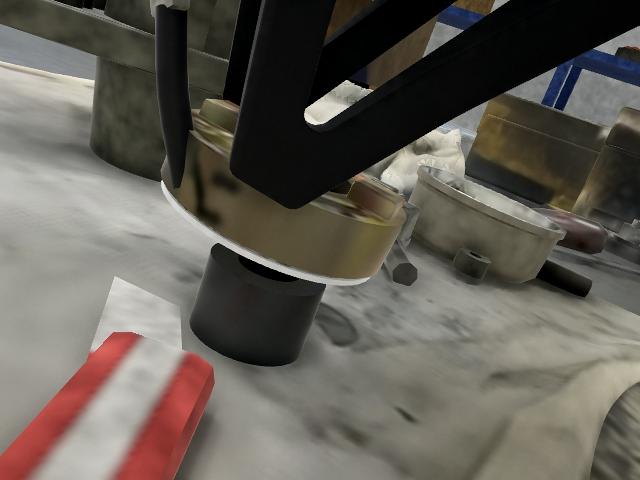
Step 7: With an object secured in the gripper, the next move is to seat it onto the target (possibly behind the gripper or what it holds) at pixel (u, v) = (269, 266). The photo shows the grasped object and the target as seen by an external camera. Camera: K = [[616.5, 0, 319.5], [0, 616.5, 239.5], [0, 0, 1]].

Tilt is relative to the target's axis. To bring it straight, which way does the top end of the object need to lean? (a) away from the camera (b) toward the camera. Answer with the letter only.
a
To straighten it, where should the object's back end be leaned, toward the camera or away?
It should be leaned away from the camera.
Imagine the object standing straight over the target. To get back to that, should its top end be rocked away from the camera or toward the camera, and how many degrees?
Away from the camera, 2 degrees.
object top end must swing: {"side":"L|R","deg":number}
{"side":"L","deg":6}
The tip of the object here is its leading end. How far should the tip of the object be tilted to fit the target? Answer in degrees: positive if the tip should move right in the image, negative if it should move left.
+6°
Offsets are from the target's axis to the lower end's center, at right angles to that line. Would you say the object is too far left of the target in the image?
Yes
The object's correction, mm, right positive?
2.8 mm
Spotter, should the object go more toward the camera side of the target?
Yes
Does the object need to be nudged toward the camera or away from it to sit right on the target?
Toward it
